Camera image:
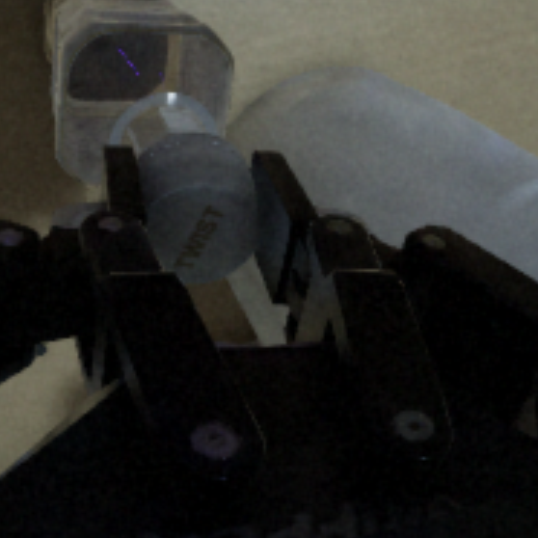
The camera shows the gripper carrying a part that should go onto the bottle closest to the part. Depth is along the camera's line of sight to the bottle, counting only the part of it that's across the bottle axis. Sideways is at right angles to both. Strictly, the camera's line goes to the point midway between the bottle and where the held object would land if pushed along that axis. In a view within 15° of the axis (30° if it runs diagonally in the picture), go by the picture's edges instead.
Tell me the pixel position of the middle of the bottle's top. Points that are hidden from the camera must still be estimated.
(177, 174)
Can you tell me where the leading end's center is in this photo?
(188, 186)
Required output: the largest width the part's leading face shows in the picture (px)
126 px
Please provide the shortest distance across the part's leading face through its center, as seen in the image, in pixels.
101 px
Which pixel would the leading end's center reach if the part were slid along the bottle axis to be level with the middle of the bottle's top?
(183, 176)
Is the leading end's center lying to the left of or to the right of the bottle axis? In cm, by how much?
Right, 0.1 cm
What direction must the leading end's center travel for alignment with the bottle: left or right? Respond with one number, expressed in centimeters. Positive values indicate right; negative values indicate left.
-0.1
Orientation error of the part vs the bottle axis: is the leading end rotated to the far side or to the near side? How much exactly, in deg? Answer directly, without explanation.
Near side, 6.4°
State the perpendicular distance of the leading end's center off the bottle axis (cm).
0.2 cm
